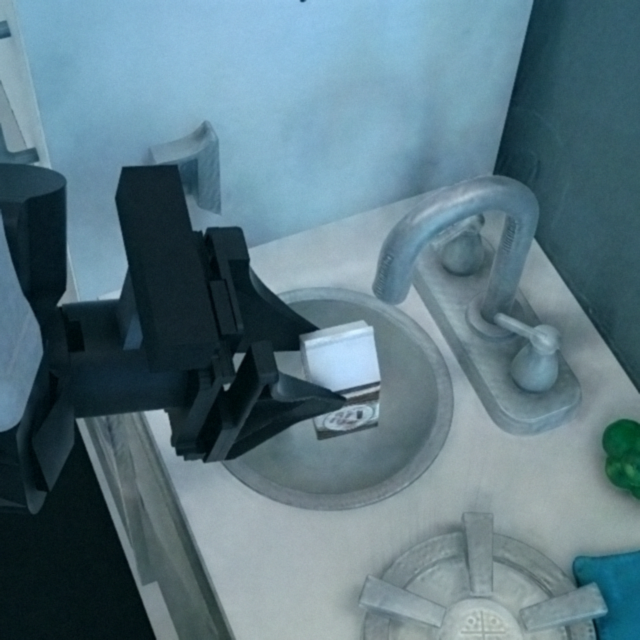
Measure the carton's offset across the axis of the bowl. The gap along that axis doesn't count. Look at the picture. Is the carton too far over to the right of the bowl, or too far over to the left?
right
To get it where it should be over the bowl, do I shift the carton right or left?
left
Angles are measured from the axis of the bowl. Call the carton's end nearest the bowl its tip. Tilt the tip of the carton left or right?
Left
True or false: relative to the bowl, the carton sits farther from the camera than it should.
False
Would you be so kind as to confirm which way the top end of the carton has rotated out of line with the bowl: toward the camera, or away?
Toward
